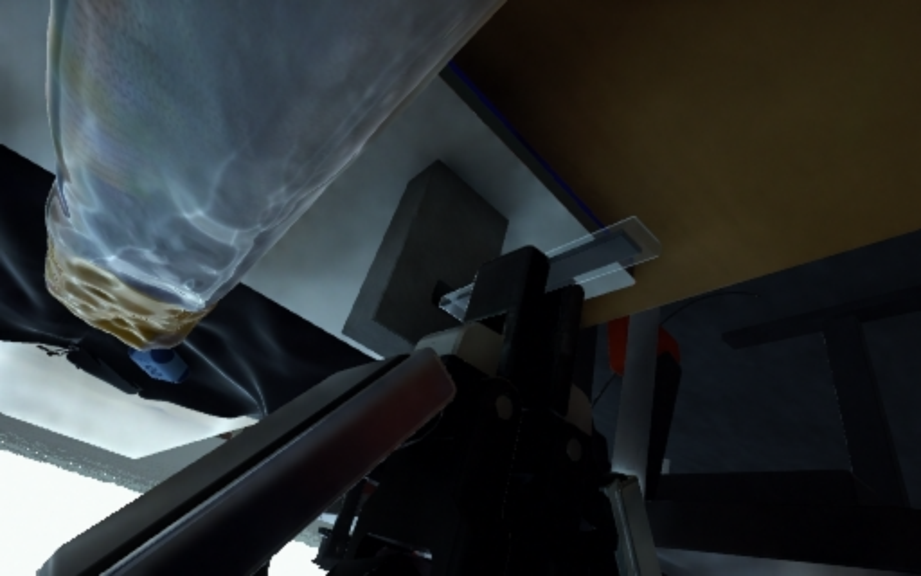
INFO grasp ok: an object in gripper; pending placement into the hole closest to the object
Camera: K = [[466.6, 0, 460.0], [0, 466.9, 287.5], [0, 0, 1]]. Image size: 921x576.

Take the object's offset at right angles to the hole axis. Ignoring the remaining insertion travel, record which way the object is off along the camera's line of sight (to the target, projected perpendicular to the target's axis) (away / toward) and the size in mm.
Toward, 2 mm
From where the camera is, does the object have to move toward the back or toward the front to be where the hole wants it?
back
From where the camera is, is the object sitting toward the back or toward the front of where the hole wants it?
front
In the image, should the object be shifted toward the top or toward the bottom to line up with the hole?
Toward the top
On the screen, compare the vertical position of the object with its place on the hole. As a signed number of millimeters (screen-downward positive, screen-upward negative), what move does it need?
-2 mm
